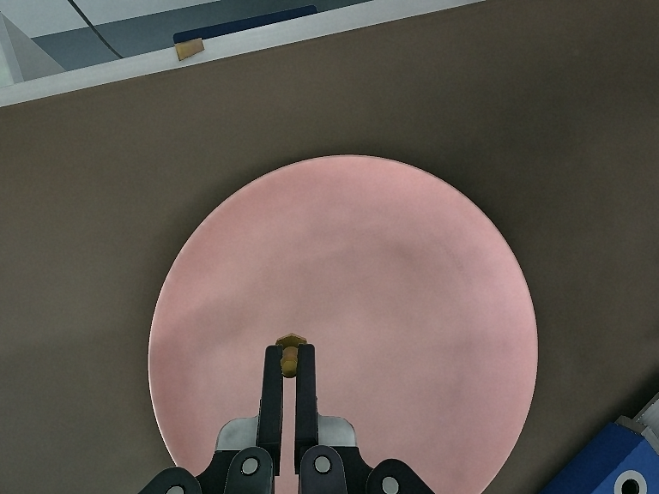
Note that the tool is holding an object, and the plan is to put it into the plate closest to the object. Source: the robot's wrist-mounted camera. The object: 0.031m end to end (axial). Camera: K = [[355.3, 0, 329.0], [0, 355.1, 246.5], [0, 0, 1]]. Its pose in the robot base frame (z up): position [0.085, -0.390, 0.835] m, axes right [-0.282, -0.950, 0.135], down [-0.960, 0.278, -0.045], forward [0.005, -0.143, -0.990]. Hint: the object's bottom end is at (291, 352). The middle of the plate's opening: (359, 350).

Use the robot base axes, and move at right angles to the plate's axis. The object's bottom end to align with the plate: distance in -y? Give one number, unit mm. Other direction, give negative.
31.7
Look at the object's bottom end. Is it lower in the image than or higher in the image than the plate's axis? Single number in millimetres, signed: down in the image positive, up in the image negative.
-4.5
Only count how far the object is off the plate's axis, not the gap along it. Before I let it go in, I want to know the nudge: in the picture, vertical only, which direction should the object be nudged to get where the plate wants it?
Down
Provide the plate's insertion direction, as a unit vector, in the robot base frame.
[0.00, 0.00, -1.00]
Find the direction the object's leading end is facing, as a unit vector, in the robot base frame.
[-0.08, -0.03, -1.00]
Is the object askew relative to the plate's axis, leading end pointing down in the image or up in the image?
Down
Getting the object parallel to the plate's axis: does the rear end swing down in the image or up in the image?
Down
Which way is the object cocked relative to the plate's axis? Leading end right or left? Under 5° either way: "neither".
neither
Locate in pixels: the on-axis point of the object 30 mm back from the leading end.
(289, 367)
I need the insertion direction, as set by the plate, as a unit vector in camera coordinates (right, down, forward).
[-0.14, 0.05, 0.99]
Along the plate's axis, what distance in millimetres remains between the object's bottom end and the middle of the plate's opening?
18.2 mm
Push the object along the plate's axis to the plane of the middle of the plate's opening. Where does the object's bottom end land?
(290, 343)
